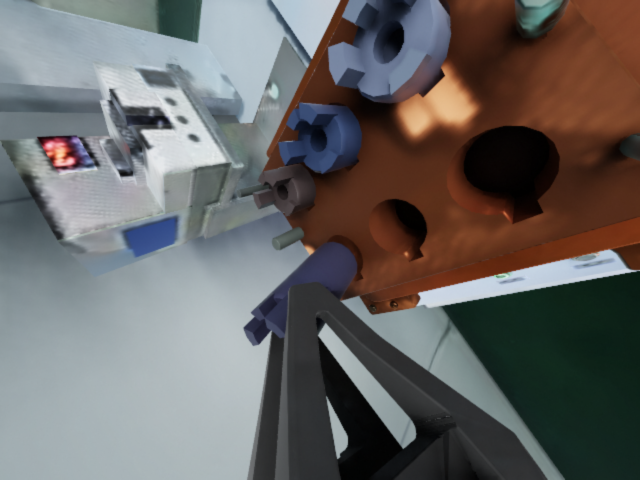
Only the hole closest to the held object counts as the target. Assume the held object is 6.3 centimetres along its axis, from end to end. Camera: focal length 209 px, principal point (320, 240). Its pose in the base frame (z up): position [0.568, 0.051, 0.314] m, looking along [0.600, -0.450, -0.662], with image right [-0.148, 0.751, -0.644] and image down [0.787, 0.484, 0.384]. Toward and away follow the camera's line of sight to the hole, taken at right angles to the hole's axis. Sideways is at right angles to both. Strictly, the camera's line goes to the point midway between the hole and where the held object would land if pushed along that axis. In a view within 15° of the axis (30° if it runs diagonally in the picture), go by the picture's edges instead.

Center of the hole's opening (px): (345, 258)
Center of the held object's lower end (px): (335, 261)
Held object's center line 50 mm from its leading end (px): (288, 319)
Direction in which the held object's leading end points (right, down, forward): [0.48, -0.44, 0.76]
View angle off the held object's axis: 42 degrees
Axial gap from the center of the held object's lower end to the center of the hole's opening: 7.6 mm
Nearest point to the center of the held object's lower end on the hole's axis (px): (338, 264)
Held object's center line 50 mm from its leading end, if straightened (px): (272, 309)
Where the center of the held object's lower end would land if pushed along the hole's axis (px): (342, 256)
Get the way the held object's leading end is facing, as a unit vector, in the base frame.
[0.04, -0.19, -0.98]
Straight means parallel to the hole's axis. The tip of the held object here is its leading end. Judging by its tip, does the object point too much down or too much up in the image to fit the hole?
up
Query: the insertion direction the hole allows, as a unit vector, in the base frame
[0.00, 0.00, -1.00]
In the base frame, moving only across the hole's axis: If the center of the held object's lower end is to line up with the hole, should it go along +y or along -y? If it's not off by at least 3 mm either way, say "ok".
ok
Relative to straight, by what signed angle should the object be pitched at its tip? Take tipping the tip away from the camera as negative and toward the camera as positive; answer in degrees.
+7°
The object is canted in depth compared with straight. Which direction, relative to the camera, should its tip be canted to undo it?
Toward the camera
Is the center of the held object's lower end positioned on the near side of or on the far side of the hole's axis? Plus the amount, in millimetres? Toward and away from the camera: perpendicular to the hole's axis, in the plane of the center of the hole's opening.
Far side, 0.2 mm
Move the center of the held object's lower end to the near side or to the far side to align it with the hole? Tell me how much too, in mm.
Near side, 0.2 mm
